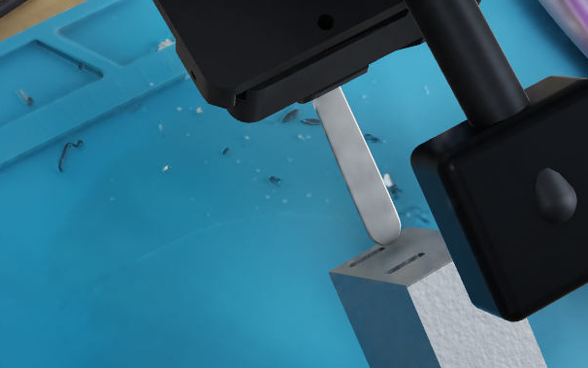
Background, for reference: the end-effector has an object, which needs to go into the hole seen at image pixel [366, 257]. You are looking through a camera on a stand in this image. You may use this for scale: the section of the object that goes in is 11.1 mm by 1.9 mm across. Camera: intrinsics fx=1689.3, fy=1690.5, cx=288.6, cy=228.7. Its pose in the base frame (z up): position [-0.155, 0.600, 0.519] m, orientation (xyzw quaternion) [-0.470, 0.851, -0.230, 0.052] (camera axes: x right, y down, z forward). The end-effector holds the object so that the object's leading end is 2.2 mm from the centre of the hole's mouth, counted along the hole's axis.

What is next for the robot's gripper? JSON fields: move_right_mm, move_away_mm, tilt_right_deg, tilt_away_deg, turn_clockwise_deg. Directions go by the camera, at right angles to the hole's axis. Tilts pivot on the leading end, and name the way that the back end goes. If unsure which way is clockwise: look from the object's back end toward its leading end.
{"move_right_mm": -8.5, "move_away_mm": 4.8, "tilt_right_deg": 0, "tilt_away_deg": 4, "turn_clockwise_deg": -9}

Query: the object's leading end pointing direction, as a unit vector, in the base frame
[-0.80, -0.03, -0.59]

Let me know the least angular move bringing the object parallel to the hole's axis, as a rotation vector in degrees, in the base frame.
[1, 4, -2]

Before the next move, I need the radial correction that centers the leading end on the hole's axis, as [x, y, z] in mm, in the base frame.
[4.2, 5.9, -6.5]

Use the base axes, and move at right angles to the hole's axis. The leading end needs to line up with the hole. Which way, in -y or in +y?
+y
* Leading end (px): (391, 243)
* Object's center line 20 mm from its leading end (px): (365, 185)
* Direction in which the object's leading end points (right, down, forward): [0.40, 0.87, 0.29]
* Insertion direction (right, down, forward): [0.39, 0.89, 0.23]
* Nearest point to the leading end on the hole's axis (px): (363, 250)
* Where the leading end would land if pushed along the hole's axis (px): (393, 250)
